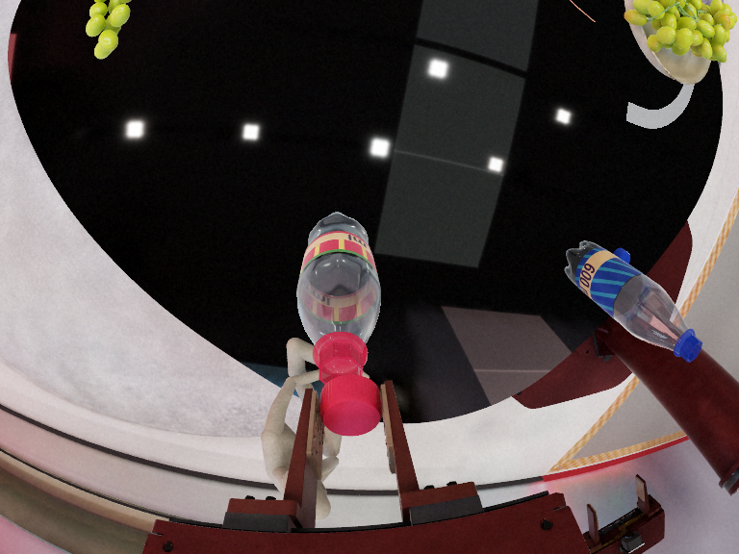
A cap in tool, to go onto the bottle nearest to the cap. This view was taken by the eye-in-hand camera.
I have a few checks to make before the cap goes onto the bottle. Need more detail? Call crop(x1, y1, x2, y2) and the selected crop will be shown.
crop(290, 330, 400, 440)
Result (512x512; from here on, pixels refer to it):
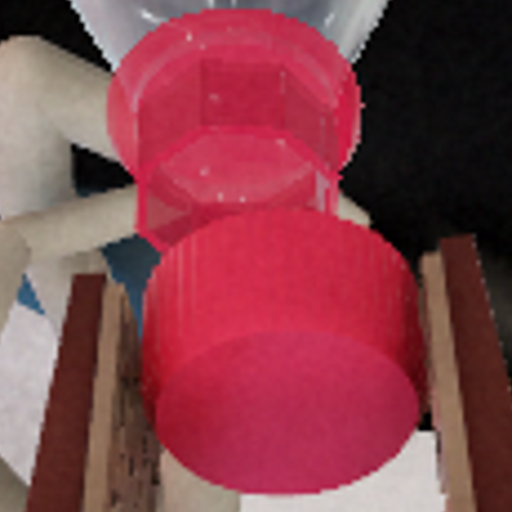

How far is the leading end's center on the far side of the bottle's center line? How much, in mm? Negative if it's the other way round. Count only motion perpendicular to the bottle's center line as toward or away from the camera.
3

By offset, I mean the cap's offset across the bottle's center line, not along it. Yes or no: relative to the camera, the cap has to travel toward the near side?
Yes

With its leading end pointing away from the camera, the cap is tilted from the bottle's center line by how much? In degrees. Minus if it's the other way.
-1
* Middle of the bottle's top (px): (236,204)
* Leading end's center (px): (281,308)
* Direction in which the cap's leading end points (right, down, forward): [-0.08, -0.45, 0.89]
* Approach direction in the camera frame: [-0.09, -0.43, 0.90]
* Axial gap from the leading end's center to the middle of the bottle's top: 14 mm
